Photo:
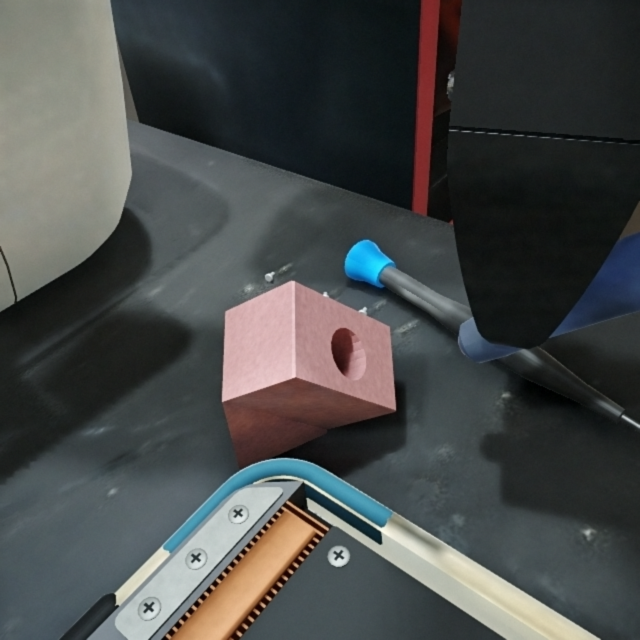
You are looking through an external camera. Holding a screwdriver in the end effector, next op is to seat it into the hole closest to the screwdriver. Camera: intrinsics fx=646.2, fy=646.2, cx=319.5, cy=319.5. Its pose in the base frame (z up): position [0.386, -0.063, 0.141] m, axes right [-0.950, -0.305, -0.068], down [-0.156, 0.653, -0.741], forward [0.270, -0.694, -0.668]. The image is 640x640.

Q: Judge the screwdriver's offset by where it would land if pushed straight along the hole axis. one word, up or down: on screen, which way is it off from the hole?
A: down

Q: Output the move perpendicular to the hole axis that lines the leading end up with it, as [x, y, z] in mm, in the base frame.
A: [4.8, 0.6, 7.0]

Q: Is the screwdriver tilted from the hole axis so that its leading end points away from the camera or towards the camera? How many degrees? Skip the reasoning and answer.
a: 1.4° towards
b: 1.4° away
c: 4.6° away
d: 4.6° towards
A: d

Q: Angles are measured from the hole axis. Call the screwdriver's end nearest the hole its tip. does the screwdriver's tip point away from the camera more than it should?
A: no

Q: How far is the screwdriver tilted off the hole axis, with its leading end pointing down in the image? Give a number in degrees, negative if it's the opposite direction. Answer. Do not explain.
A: 5.3

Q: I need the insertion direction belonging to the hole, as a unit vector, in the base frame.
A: [0.82, 0.00, -0.57]

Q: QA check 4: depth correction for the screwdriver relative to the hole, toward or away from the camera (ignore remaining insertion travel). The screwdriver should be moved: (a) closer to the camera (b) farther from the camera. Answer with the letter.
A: a

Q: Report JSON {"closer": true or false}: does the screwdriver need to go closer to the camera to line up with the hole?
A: {"closer": true}
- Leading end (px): x=463, y=346
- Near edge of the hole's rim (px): x=333, y=358
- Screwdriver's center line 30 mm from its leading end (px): x=597, y=290
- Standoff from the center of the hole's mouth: 26.0 mm
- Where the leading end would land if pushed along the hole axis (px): x=369, y=375
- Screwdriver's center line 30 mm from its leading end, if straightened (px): x=600, y=304
